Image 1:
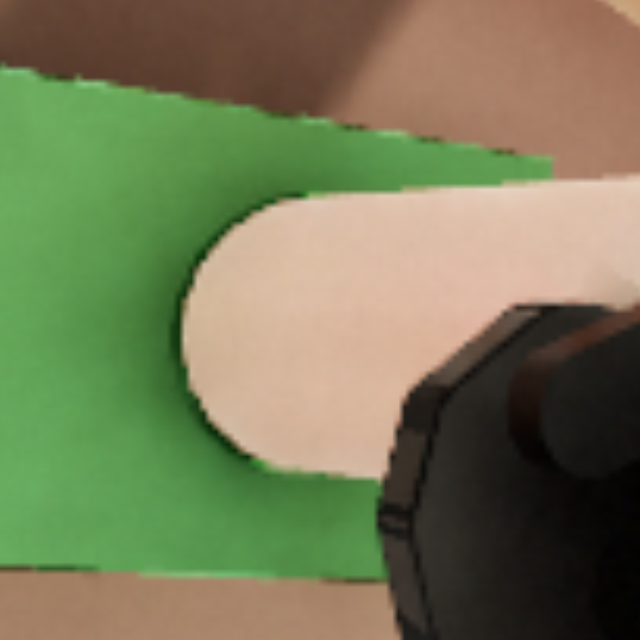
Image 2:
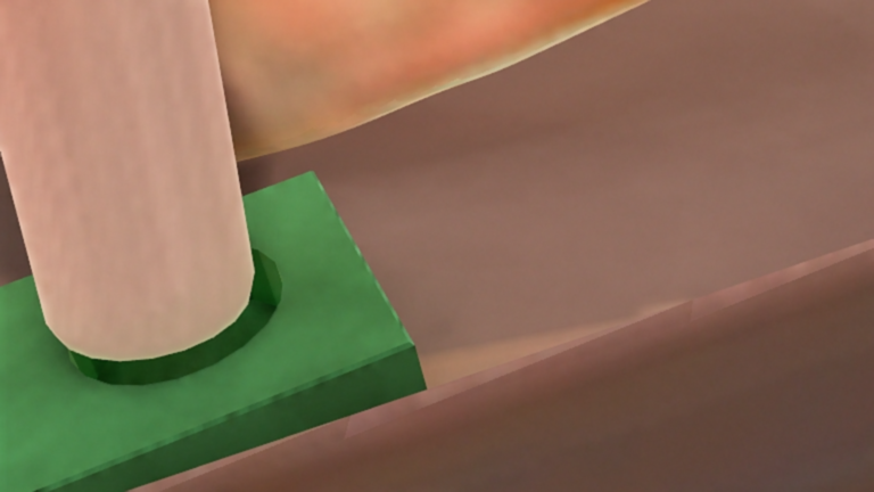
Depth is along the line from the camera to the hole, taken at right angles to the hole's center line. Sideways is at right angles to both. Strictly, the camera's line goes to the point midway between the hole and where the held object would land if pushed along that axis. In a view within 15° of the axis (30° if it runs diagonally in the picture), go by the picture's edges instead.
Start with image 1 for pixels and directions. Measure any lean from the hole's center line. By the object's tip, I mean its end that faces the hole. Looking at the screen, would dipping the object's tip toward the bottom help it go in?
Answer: No
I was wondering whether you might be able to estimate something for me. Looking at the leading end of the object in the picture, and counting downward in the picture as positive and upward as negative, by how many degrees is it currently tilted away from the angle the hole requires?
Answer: +4°
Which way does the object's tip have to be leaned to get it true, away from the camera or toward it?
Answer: Away
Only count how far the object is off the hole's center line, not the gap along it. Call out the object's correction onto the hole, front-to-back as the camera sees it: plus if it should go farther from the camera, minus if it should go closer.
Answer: +3 mm
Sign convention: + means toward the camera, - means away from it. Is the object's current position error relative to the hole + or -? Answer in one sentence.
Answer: The error is +.
